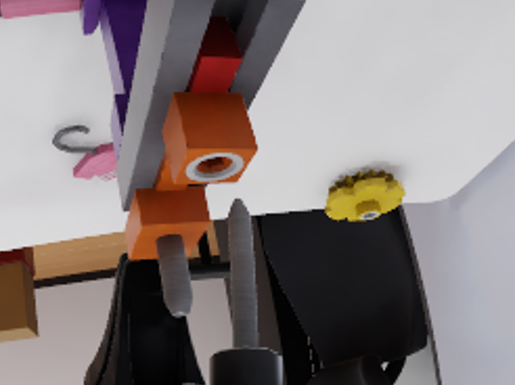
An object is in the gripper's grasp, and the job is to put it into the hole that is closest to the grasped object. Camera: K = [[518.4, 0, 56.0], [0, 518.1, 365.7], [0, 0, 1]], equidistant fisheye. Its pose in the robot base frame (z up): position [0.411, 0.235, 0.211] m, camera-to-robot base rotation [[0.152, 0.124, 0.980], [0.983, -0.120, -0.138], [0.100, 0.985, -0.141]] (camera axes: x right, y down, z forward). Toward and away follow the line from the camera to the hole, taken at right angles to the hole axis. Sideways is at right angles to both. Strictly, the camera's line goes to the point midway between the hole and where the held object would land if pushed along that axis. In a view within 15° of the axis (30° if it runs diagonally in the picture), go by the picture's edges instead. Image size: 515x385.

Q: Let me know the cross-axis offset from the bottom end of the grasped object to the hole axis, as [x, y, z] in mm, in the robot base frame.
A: [-5.2, -5.3, 0.0]
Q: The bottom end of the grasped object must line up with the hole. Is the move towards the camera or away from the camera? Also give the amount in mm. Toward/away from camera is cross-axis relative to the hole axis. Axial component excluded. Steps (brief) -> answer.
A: Leading end at [237, 199], hole at [214, 167]
Gap along the axis ≈ 6.9 mm
Pushed straight in, it lands at [231, 175]
Its miss has a component of 11.0 px away from the camera
Scale that way ≈ 1.75 px/mm
Offset = 11.0 / 1.75 = 6.3 mm
Final answer: 6.3 mm towards
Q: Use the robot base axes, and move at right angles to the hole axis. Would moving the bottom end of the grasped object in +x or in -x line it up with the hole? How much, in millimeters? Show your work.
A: Move right ≈ -3.8 mm, along [-0.25, 0.97, 0.00]
Move away from the camera ≈ -6.3 mm, along [0.97, 0.25, 0.00]
x: -3.8 × -0.25 + -6.3 × 0.97 = -5.2 mm
Final answer: 5.2 mm -x
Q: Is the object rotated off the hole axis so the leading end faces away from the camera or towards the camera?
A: Away
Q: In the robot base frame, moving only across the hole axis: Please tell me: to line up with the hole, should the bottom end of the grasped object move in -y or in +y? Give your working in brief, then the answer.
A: Move right ≈ -3.8 mm, along [-0.25, 0.97, 0.00]
Move away from the camera ≈ -6.3 mm, along [0.97, 0.25, 0.00]
y: -3.8 × 0.97 + -6.3 × 0.25 = -5.3 mm
Final answer: -y
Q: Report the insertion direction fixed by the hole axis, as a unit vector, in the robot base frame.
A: [0.00, 0.00, -1.00]
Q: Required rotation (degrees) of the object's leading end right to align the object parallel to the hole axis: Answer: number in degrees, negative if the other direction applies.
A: -7
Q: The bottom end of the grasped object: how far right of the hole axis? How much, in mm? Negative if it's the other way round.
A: 3.8
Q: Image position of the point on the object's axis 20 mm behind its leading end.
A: [242, 272]
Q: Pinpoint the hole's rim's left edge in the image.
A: [195, 172]
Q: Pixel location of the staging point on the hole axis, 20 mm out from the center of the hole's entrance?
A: [231, 241]
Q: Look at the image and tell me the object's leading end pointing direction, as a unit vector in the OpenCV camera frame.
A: [0.05, -0.99, 0.16]
